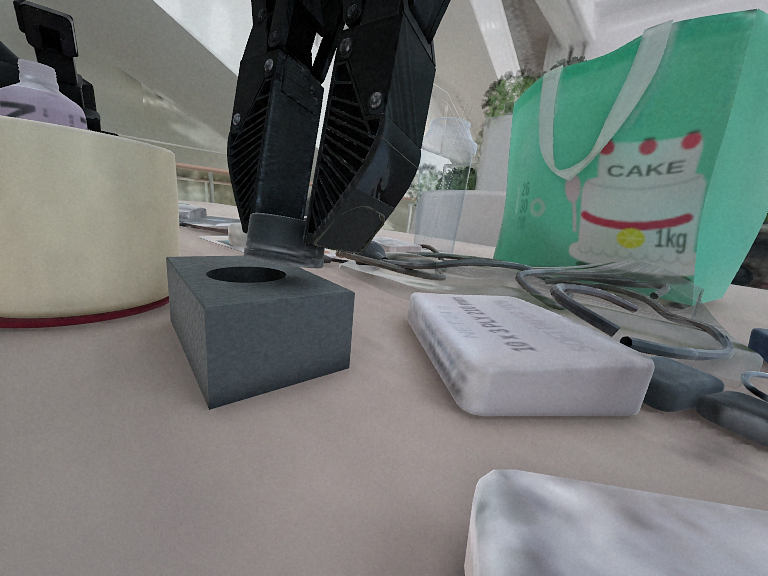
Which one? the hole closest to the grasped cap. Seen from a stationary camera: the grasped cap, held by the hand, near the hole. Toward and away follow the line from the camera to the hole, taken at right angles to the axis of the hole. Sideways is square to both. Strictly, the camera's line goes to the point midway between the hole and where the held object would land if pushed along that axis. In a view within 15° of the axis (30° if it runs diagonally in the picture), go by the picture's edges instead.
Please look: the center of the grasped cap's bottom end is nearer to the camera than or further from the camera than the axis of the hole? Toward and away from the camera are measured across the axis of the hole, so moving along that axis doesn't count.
nearer

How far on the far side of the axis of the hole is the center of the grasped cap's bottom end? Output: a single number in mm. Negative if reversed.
-16.0

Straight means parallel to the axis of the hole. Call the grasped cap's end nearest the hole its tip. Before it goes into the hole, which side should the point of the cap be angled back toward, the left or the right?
It should be angled back toward the right.

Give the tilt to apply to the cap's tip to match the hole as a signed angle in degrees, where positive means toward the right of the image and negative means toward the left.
+6°

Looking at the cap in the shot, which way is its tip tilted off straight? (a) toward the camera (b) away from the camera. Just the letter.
a

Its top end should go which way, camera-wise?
Toward the camera.

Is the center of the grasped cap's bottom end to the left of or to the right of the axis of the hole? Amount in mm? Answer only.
right, 14.4 mm

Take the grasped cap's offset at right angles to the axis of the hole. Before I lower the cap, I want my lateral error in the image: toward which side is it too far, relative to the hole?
The right.

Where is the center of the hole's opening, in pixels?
(248,273)

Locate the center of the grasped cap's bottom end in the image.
(284,262)

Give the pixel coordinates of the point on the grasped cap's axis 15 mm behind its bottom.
(289,225)

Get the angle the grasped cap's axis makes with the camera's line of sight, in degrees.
86 degrees

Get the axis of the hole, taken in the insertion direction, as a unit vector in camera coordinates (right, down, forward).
[-0.09, 0.97, 0.24]

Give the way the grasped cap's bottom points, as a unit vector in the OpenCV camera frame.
[-0.16, 0.98, 0.10]

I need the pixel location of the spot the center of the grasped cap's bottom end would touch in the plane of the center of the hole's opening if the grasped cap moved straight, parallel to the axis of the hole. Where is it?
(284,282)

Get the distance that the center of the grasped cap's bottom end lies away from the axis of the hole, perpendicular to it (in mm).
21.6 mm
